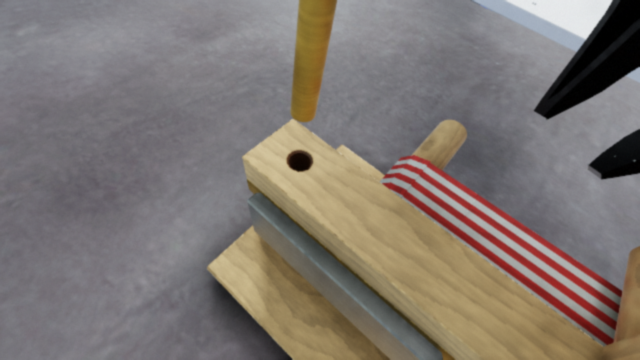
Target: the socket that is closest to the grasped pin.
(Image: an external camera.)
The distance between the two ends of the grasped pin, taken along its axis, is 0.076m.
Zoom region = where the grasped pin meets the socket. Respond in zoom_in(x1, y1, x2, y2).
zoom_in(220, 0, 480, 260)
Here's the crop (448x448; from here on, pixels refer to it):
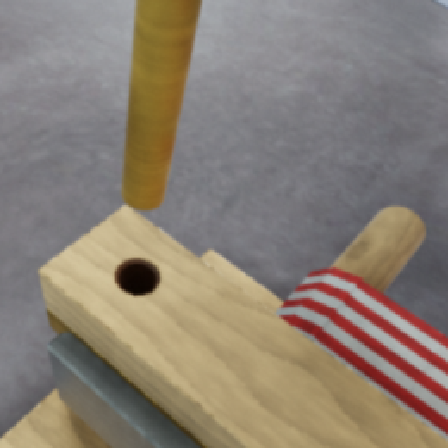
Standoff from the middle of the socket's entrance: 18 mm
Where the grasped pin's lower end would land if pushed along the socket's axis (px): [136, 276]
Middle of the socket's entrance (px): [137, 276]
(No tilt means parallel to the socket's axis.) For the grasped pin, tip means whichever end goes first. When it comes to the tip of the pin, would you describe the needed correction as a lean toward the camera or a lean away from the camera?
Toward
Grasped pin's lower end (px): [142, 200]
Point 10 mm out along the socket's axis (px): [140, 238]
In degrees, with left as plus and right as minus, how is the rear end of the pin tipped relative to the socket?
-2°
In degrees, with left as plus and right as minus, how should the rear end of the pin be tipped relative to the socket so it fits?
+2°
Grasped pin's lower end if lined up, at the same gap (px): [143, 200]
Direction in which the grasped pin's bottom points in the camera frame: [-0.14, 0.48, 0.86]
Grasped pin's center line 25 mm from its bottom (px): [165, 23]
